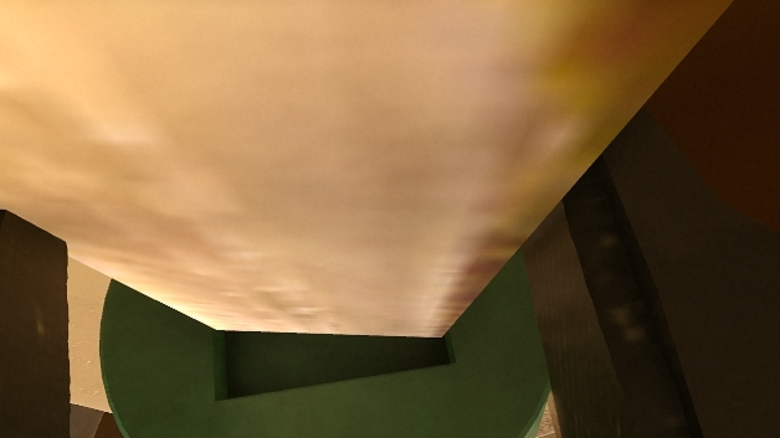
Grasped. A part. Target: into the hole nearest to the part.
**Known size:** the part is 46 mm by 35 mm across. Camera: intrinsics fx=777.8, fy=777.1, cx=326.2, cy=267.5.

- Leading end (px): (331, 249)
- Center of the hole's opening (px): (323, 299)
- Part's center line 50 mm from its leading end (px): (310, 180)
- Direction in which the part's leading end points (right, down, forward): [0.07, 0.18, 0.98]
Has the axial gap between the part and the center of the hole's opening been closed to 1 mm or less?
No
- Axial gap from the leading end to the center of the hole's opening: 13.8 mm
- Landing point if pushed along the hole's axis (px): (338, 282)
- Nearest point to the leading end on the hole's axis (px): (315, 267)
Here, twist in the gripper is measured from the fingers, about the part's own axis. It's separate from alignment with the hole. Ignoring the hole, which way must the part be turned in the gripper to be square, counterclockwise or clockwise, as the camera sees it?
It must be turned counterclockwise in the gripper.
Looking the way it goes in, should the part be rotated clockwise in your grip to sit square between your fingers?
No
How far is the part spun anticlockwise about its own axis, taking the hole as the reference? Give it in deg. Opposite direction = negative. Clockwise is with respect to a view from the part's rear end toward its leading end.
-11
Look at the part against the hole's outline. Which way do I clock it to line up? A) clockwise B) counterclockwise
B
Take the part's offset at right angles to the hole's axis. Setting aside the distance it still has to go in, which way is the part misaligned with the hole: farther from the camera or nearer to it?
Farther
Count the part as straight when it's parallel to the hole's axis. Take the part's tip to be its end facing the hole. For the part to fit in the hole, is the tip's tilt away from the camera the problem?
Yes
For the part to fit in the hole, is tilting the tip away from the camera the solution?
No
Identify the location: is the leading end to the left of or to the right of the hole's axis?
Right
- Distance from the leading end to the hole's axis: 5.2 mm
